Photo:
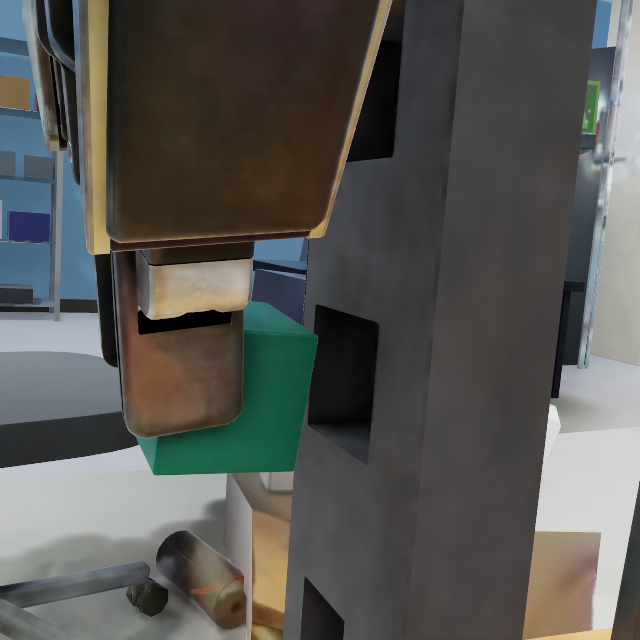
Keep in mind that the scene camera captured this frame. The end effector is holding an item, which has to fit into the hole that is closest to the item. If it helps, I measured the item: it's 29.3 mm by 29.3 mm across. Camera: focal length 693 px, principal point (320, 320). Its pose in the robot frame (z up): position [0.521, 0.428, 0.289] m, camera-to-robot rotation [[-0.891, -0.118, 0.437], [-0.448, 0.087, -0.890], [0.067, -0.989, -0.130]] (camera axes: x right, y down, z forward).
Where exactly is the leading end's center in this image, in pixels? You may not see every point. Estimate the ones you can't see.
(280, 381)
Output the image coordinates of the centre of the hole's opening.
(339, 379)
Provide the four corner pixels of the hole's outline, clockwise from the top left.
(315, 303), (379, 323), (367, 466), (307, 424)
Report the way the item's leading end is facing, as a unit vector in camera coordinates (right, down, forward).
[0.89, 0.07, 0.45]
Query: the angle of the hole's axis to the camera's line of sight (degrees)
62
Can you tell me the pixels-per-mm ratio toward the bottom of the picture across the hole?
4.4
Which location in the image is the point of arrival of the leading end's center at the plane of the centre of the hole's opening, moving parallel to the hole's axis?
(340, 379)
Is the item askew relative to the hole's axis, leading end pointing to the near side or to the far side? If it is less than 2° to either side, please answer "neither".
neither
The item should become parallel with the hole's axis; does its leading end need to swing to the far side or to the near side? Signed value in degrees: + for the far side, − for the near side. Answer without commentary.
-1
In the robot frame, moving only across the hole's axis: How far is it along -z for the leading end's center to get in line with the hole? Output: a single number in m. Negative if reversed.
-0.0001
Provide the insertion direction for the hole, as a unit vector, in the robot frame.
[-0.61, -0.79, 0.00]
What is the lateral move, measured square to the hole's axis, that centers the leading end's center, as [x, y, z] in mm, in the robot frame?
[0.1, -0.1, 0.1]
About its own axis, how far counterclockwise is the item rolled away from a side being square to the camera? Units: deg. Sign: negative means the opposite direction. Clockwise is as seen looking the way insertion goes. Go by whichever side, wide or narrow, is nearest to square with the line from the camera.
-18
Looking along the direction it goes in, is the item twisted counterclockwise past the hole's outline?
No.
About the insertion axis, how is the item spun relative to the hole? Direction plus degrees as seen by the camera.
CW 6°
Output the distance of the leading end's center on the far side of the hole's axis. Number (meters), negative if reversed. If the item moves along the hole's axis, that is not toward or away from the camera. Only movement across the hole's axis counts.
-0.0001
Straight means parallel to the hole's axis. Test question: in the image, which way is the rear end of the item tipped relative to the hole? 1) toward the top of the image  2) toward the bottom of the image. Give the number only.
1
